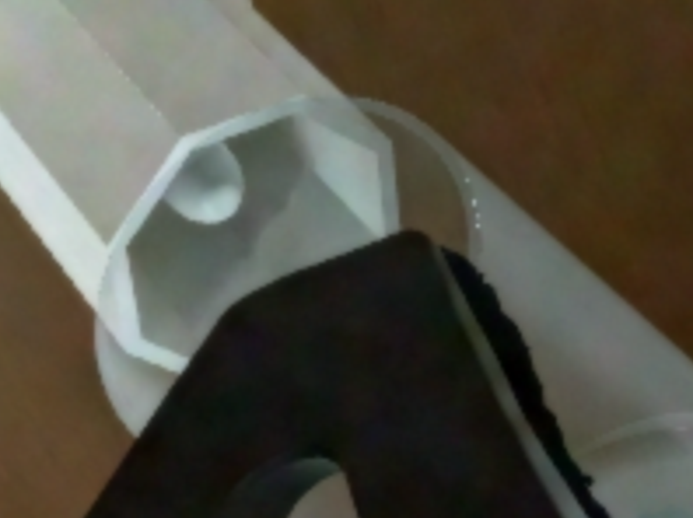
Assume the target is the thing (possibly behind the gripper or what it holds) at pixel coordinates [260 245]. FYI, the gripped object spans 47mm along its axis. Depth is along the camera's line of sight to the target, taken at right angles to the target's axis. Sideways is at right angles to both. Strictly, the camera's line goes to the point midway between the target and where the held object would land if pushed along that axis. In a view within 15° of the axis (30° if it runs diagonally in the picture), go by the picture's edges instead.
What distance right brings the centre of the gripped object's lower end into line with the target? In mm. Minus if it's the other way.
+0.3

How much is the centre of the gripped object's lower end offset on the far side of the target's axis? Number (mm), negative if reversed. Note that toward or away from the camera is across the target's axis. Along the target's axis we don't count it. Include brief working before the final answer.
Leading end at (294, 290), target at (260, 245)
Gap along the axis ≈ 8.0 mm
Pushed straight on, it lands at (247, 237)
Its miss has a component of 14.8 px closer to the camera
Scale that way ≈ 9.77 px/mm
Offset = 14.8 / 9.77 = 1.5 mm
=> -1.5

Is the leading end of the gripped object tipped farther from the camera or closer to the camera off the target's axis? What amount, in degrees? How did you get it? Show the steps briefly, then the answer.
Leading end at (294, 290)
10 mm back along its center line: (354, 354)
If it were straight, that would be at (357, 362)
The difference has a component of 7.6 px closer to the camera
At about 9.99 px/mm, that's 7.6 / 9.99 = 0.8 mm
Its back end leans asin(0.8 / 10) = 5° that way, so its leading end points farther from the camera
=> 5° farther
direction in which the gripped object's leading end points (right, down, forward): [-0.46, -0.40, 0.80]
